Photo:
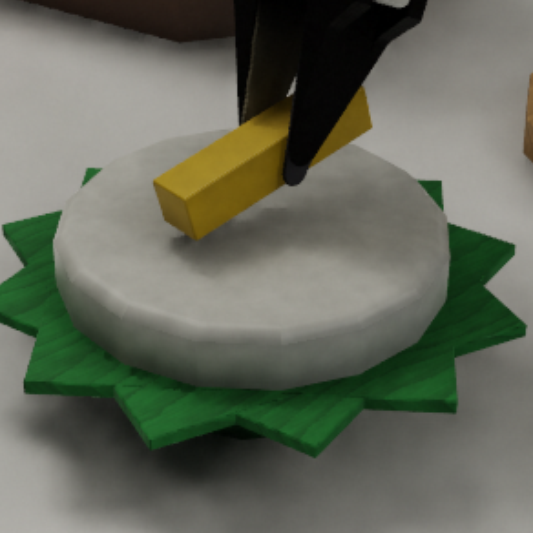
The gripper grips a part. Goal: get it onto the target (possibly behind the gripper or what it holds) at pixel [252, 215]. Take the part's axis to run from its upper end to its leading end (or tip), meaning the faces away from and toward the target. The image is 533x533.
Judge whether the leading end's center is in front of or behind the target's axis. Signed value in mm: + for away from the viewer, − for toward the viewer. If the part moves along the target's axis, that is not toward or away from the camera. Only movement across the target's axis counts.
1.4

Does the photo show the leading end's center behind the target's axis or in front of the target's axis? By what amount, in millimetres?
1.4 mm behind

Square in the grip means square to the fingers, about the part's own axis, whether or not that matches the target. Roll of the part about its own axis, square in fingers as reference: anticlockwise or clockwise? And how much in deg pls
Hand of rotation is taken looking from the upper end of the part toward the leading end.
8° clockwise

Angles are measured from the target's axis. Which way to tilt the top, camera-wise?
Away from the camera.

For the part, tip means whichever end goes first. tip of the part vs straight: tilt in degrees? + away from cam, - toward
+5°

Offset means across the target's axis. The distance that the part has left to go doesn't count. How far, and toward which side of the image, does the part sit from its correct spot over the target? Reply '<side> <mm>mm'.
right 3.4mm
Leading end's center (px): (270, 174)
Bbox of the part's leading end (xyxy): [163, 111, 374, 243]
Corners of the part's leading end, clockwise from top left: (163, 221), (338, 111), (374, 128), (196, 243)
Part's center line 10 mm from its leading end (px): (259, 131)
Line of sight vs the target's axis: 58°
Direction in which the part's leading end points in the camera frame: [0.23, 0.76, 0.60]
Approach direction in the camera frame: [0.01, 0.83, 0.56]
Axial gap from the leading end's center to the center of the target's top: 8.4 mm
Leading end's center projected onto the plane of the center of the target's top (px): (270, 212)
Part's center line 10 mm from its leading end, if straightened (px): (271, 128)
